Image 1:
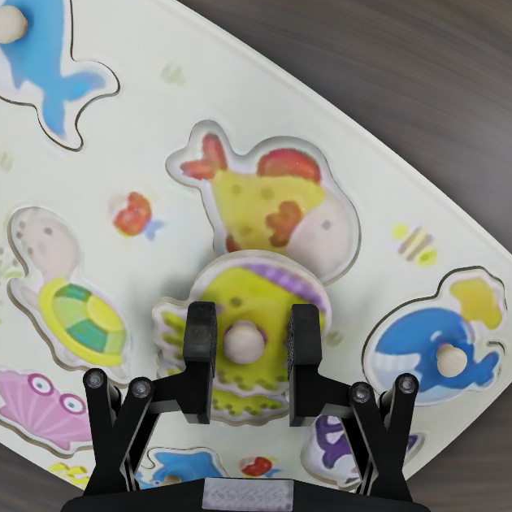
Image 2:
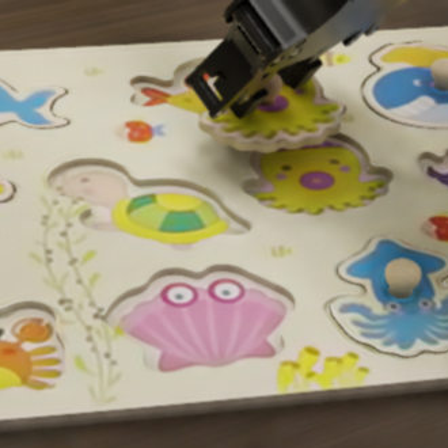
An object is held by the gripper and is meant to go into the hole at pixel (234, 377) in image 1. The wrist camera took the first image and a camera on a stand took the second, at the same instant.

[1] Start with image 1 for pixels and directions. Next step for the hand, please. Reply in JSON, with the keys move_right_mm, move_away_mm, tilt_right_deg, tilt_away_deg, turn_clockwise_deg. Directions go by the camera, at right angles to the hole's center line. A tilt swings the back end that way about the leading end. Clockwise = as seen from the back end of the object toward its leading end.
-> {"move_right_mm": -3.3, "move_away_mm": 29.7, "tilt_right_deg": 2, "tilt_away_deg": -3, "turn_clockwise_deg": 0}

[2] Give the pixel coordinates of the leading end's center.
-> (243, 331)

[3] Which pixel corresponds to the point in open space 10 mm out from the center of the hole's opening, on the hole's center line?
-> (233, 393)

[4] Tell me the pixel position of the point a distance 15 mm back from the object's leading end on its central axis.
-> (242, 360)

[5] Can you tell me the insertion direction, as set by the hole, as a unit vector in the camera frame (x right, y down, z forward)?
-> [0.02, -0.25, 0.97]

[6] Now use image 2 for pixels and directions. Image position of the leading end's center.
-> (268, 110)

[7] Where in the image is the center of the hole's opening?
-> (315, 172)

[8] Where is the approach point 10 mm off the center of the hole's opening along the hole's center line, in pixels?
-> (317, 151)

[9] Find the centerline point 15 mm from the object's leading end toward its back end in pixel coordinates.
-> (272, 80)

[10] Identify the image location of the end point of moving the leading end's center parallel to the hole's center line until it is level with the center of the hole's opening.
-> (267, 136)

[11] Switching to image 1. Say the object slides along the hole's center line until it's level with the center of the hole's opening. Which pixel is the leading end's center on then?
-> (242, 313)

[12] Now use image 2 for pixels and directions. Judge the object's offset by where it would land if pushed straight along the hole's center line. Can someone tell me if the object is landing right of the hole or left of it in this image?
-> It's landing left of it.
